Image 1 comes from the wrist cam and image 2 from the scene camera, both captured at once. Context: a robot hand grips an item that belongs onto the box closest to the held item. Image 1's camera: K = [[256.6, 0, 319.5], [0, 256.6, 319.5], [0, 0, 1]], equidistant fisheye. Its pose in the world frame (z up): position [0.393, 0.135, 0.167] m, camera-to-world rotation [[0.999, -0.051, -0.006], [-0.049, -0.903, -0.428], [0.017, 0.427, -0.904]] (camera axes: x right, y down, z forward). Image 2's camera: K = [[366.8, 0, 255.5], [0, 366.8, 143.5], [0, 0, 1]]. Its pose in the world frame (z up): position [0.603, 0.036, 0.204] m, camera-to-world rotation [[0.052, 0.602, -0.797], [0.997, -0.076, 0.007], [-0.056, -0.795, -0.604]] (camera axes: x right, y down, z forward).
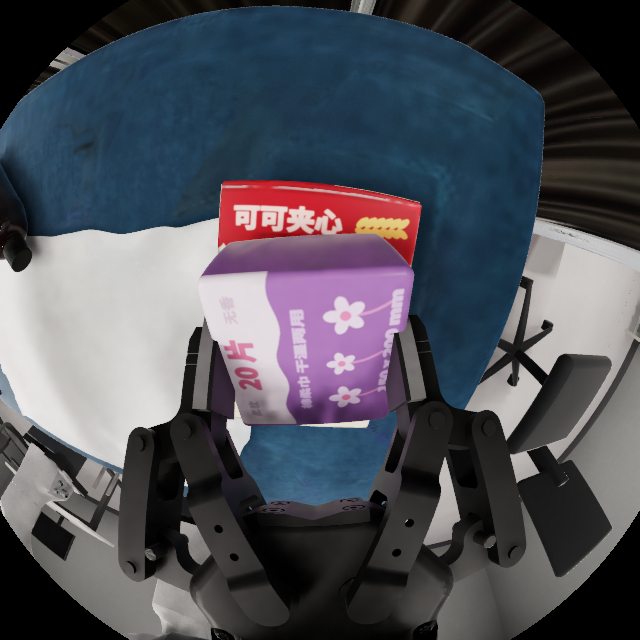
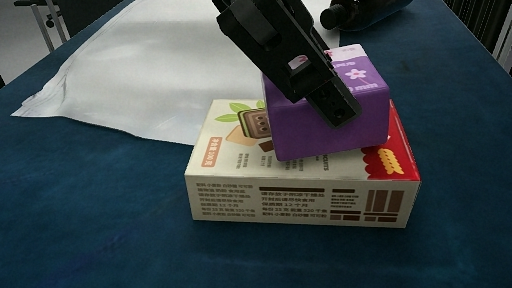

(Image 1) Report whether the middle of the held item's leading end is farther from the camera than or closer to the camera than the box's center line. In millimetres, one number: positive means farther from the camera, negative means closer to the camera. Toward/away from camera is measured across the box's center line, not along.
-16

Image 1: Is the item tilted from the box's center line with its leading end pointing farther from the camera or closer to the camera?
Closer

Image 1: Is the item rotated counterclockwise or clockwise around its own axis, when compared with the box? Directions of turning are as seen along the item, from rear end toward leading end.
Counterclockwise

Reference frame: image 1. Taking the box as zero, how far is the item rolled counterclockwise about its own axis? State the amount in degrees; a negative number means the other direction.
8.9
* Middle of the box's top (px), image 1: (307,332)
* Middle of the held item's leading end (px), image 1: (306,310)
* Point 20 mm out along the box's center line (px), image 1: (306,352)
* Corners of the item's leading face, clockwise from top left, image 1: (223,242), (380,232), (370,362), (252,368)
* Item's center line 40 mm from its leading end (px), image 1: (305,366)
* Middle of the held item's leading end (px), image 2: (320,124)
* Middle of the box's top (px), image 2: (298,132)
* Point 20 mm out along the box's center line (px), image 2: (299,109)
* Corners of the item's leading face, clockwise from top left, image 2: (266,108), (359,91), (388,144), (273,164)
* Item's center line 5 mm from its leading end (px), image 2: (319,119)
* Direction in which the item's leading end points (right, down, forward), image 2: [0.19, 0.77, 0.61]
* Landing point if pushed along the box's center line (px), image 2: (320,131)
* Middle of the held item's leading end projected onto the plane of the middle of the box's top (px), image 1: (306,305)
